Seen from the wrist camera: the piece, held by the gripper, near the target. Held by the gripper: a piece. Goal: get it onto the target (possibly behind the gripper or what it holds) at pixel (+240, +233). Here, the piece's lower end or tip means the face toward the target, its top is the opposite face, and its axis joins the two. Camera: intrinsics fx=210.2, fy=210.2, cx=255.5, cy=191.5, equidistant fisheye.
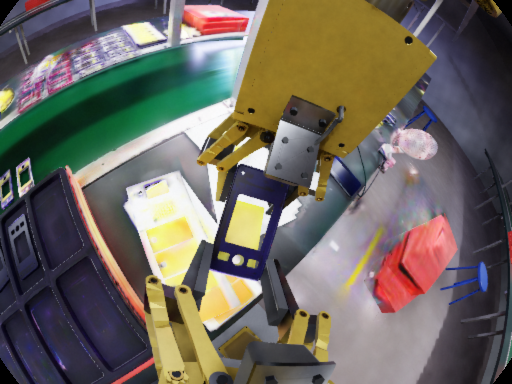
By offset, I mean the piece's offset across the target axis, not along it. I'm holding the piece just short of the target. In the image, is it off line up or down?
down
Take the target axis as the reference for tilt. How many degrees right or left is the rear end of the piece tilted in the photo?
4.2° left.
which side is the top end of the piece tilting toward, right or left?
left
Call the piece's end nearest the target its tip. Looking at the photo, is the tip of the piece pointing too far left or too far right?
It's pointing too far right.
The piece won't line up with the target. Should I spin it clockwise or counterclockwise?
Spin it 1.6° counterclockwise.
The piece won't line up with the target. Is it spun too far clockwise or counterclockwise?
It's spun 1.6° too far clockwise.
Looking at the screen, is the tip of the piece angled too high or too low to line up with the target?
Too high
